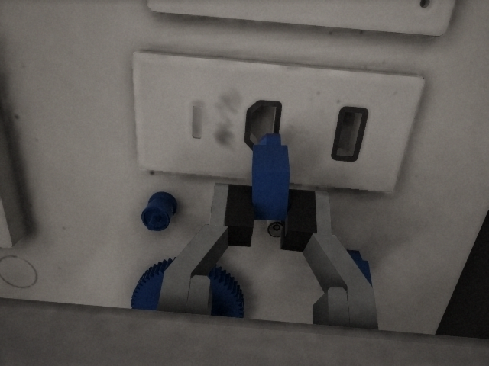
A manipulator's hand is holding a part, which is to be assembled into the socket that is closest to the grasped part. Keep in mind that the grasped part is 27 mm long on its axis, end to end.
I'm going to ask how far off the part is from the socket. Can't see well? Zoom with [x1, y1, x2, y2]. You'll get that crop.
[190, 60, 360, 230]
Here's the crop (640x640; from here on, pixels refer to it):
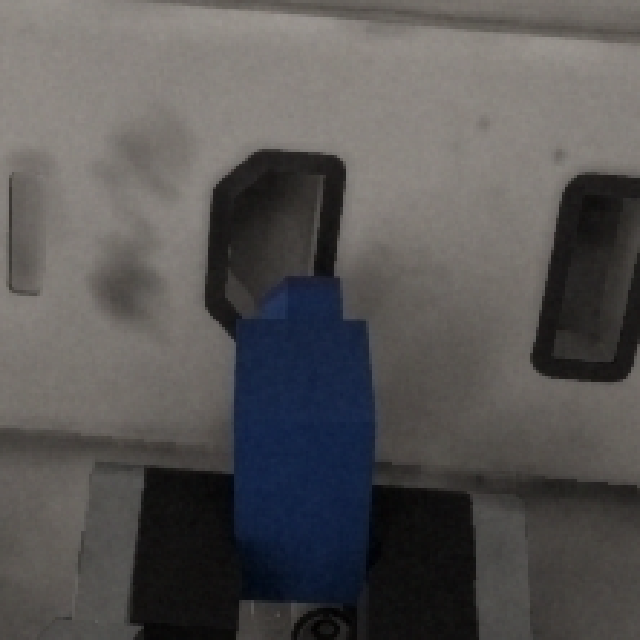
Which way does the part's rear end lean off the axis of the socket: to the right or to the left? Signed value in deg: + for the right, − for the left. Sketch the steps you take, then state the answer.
Leading end at (299, 350)
20 mm back along its center line: (299, 468)
If it were straight, that would be at (301, 426)
The difference has a component of 1.6 px to the left
At about 10.97 px/mm, that's 1.6 / 10.97 = 0.1 mm
Its rear end leans asin(0.1 / 20) = 0° that way
Answer: 0
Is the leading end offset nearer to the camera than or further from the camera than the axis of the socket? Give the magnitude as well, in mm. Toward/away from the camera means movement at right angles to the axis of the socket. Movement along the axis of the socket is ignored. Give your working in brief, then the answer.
Leading end at (299, 350), socket at (272, 253)
Gap along the axis ≈ 14.5 mm
Pushed straight in, it lands at (297, 306)
Its miss has a component of 52.8 px further from the camera
Scale that way ≈ 8.49 px/mm
Offset = 52.8 / 8.49 = 6.2 mm
Answer: 6.2 mm further
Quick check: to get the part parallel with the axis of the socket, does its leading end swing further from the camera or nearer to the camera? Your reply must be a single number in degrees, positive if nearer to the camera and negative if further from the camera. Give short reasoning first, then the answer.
If it were straight, the part would be seen about 20° from end-on
It's seen about 33° from end-on
Its rear end leans 33 - 20 = 13° further from the camera, so its leading end points nearer to the camera
Answer: -13
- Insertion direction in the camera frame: [0.05, -0.42, 0.90]
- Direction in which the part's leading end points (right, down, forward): [0.05, -0.62, 0.79]
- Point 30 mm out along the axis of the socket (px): (270, 345)
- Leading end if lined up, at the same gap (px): (271, 293)
